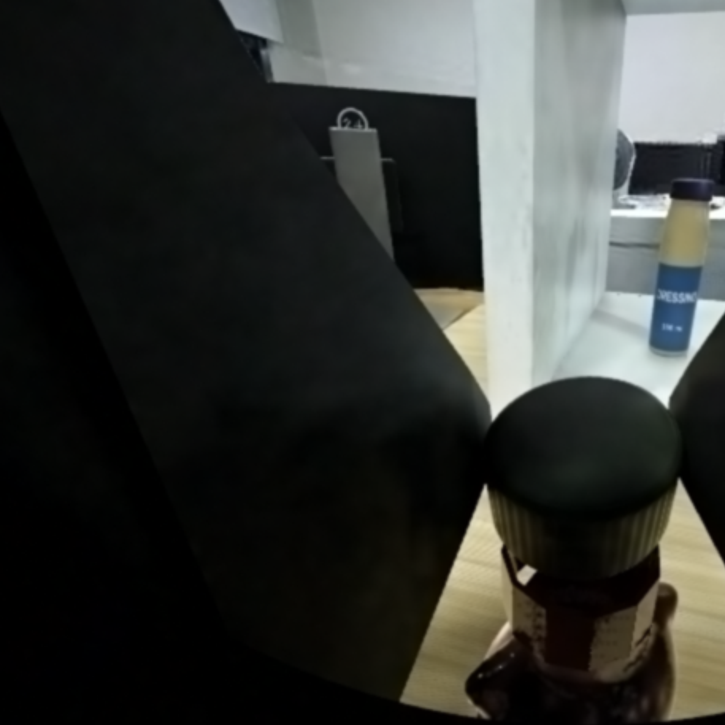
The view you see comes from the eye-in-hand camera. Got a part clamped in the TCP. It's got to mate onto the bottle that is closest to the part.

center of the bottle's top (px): (580, 547)
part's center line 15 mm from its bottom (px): (579, 449)
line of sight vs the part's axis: 35 degrees
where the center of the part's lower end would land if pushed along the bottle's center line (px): (578, 527)
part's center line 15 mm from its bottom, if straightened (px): (584, 435)
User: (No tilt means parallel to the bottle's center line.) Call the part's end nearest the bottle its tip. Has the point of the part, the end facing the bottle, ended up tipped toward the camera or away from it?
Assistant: Away from it
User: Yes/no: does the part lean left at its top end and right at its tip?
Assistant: yes
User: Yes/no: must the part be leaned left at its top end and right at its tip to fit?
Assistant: no
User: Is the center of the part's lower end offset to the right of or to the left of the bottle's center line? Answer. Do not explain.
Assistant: left
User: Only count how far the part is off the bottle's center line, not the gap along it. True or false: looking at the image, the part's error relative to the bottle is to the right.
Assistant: False
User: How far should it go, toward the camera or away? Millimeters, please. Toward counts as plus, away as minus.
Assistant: +5.7 mm
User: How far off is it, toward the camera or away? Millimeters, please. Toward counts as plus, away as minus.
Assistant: -5.7 mm
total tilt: 16 degrees
